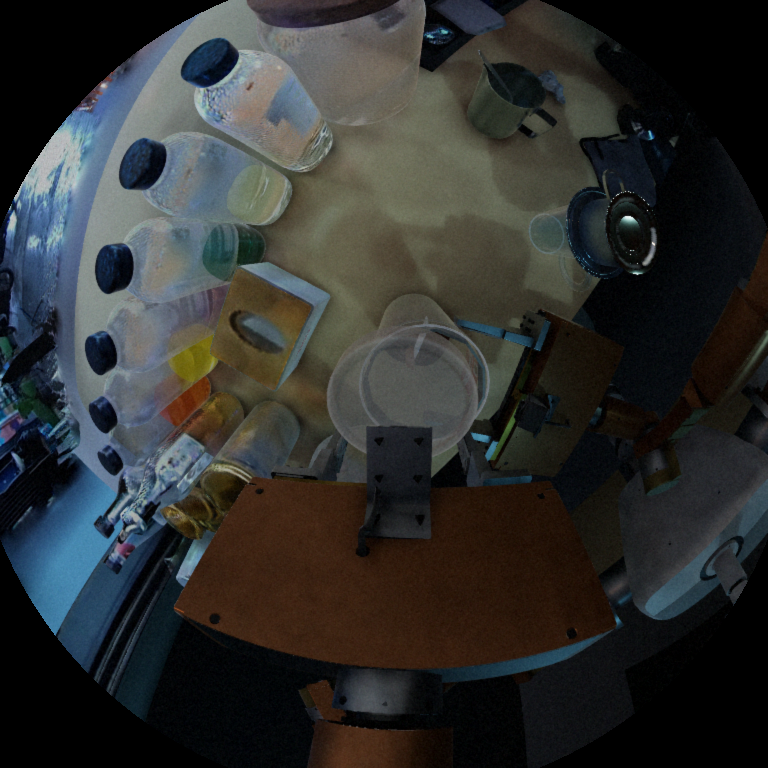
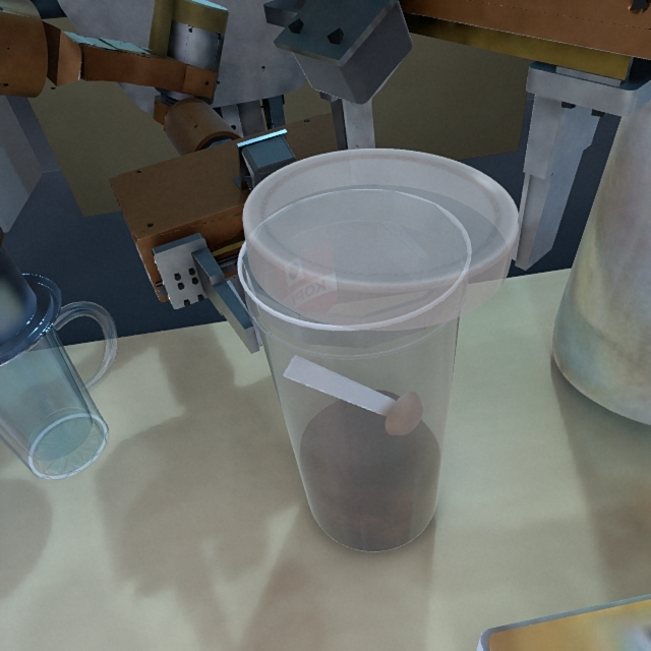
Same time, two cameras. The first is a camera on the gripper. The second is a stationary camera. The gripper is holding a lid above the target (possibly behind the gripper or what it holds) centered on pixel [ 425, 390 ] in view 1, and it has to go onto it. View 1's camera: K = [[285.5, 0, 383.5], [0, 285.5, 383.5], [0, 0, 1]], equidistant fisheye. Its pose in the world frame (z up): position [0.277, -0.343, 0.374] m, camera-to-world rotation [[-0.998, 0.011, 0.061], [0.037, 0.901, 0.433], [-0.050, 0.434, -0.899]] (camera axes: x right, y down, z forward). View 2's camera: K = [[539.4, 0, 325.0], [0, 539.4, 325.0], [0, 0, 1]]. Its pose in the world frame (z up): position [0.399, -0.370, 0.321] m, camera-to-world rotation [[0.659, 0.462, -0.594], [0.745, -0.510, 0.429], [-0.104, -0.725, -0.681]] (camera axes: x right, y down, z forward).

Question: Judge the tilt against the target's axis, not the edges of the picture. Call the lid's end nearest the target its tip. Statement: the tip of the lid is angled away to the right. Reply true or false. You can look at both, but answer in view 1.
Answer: true
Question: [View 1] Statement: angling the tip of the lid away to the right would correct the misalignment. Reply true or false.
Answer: false
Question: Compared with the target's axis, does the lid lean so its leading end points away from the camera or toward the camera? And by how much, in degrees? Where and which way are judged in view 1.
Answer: Toward, 4 deg
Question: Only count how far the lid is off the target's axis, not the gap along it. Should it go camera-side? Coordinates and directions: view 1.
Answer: No.
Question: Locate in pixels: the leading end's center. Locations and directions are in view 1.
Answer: (402, 394)
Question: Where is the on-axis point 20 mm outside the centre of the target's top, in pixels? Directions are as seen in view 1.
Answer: (428, 404)
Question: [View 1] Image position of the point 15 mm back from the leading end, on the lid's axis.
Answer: (402, 406)
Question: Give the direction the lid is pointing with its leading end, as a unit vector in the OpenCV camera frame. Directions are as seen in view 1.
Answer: [0.08, -0.51, 0.86]
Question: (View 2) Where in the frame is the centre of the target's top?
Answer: (351, 244)
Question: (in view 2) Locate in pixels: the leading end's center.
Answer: (376, 244)
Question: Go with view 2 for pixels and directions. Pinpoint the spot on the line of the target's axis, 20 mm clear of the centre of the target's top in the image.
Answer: (347, 201)
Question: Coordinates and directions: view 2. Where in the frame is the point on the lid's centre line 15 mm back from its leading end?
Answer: (378, 209)
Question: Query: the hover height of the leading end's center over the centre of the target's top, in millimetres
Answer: 8 mm
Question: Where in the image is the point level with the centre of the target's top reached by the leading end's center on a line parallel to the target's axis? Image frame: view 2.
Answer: (377, 262)
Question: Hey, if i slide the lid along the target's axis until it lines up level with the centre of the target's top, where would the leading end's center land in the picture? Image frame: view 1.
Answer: (402, 388)
